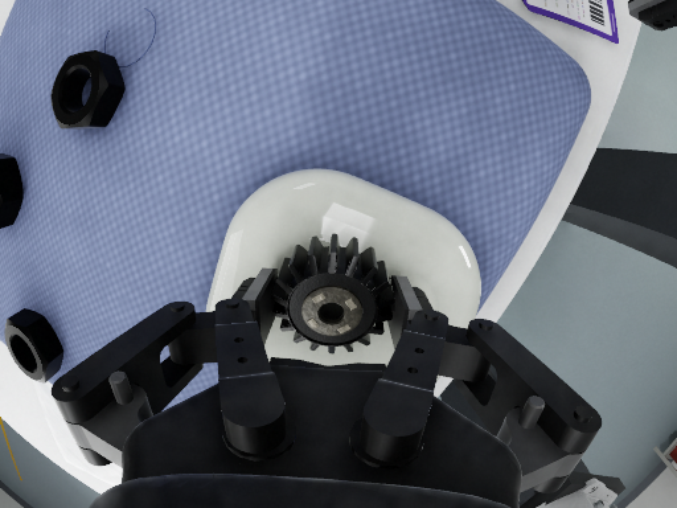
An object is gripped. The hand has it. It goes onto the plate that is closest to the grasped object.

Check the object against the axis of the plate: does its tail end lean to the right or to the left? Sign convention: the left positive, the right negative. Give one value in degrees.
0

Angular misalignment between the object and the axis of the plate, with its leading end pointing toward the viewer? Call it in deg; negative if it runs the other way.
10

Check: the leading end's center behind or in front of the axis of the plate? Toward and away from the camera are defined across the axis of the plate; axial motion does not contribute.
in front

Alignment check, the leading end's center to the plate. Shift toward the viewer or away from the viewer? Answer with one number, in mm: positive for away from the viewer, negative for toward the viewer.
28.8

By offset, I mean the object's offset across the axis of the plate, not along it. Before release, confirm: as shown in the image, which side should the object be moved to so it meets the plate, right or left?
Right

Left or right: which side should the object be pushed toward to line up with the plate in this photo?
right
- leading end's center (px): [333, 284]
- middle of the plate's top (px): [340, 333]
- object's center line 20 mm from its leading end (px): [332, 310]
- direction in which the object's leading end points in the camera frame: [0.02, -0.45, 0.89]
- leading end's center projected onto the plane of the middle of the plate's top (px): [334, 280]
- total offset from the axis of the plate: 29.1 mm
